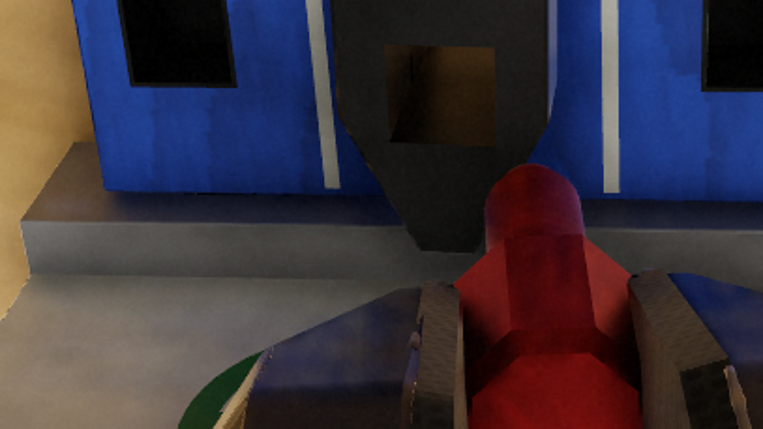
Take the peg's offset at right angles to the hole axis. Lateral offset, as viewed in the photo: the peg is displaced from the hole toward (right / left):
Right
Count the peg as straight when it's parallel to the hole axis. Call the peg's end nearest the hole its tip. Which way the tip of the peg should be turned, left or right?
It should be turned to the right.
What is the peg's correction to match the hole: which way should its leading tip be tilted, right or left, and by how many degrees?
Right, 8 degrees
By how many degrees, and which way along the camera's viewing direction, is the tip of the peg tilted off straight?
3° away from the camera
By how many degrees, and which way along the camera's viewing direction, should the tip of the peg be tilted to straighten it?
3° toward the camera
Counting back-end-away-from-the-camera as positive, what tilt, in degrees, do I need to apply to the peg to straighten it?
3 degrees
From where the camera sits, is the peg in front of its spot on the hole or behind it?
behind
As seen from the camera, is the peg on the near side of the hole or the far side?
far
